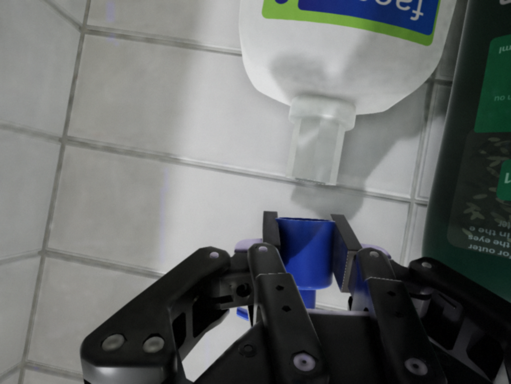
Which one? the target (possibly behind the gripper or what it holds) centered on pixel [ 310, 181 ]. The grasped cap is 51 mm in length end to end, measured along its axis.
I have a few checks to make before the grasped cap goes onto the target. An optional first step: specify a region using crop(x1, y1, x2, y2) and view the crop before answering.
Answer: crop(230, 140, 420, 330)
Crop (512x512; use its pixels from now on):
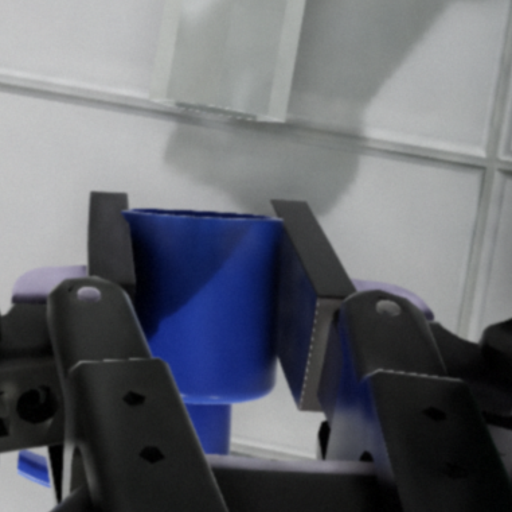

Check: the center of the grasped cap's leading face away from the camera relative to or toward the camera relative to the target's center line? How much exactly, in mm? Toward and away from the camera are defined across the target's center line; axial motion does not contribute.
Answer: Hard to tell from this view: somewhere between 5.0 mm toward and 11.0 mm away. I'd look again from closer, or from another side.

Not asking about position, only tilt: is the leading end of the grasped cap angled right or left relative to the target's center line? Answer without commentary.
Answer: Left

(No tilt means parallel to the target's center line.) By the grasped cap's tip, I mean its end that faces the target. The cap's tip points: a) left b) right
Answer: a

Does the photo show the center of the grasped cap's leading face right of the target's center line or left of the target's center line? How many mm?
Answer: Right, 0.5 mm

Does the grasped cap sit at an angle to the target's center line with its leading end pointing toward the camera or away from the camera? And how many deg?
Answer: 0°

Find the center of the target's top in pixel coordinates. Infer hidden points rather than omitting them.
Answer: (215, 110)

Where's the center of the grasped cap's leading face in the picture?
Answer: (200, 213)

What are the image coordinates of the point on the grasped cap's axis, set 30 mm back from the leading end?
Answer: (193, 378)

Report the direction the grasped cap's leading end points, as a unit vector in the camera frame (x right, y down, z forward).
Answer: [0.05, -1.00, 0.03]

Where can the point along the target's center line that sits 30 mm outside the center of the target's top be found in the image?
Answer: (187, 271)

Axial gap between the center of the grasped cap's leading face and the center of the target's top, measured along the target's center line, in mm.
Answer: 19.1 mm

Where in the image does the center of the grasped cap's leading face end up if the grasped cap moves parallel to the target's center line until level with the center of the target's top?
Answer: (218, 111)

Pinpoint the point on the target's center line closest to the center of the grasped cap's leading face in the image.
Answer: (197, 212)
